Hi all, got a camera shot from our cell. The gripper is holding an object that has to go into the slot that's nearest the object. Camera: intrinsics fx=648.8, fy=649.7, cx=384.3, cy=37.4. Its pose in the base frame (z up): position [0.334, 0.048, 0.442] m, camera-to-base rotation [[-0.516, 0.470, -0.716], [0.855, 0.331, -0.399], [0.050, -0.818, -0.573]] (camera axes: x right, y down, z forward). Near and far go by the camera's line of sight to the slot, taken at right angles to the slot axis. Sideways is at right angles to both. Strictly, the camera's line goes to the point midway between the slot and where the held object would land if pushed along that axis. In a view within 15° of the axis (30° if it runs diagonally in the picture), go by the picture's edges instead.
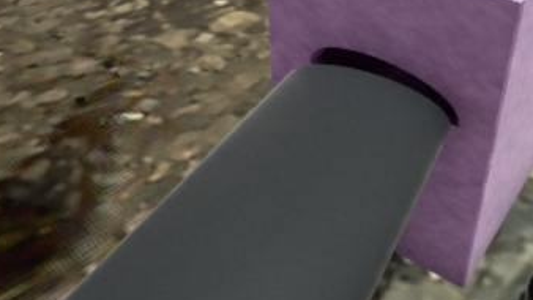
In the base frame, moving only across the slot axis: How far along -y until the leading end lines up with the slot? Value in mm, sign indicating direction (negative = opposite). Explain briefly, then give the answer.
Move toward the bottom of the picture ≈ 0.3 mm, along [0.00, 0.85, -0.53]
Move to the far side ≈ 0.5 mm, along [0.00, -0.53, -0.85]
y: 0.3 × 0.85 + 0.5 × -0.53 = 0.0 mm
So: 0.0
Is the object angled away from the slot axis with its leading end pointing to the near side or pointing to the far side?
Far side
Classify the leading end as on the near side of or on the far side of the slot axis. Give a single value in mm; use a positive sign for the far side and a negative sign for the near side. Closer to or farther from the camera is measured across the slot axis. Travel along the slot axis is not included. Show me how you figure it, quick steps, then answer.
Leading end at x=368, y=88, slot at x=381, y=77
Gap along the axis ≈ 5.6 mm
Pushed straight in, it lands at x=381, y=75
Its miss has a component of 1.4 px to the near side
Scale that way ≈ 3.07 px/mm
Offset = 1.4 / 3.07 = 0.5 mm
So: -0.5
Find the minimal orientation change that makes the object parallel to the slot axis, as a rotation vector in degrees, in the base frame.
[0, 8, -11]
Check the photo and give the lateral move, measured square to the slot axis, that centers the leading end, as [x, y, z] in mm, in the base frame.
[0.0, 0.0, -0.5]
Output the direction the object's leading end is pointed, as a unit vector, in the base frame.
[-0.97, -0.19, -0.14]
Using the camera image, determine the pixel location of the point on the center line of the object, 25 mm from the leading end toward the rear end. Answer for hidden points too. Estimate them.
x=319, y=153
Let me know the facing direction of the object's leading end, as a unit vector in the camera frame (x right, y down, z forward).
[0.34, -0.41, 0.85]
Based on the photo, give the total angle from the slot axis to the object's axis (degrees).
13
